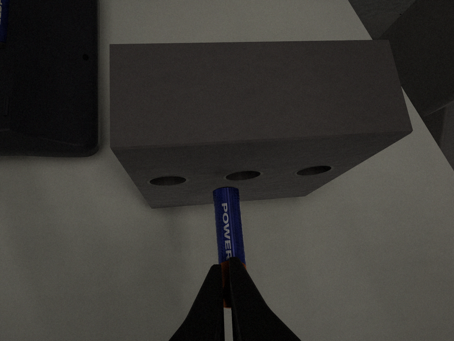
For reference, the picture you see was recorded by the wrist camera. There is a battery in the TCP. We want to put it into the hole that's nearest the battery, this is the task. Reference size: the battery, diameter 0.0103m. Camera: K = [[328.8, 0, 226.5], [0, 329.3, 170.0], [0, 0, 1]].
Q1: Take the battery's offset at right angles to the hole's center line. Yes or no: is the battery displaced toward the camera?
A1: Yes
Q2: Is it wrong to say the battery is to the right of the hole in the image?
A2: Yes
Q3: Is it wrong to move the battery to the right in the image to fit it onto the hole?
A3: No
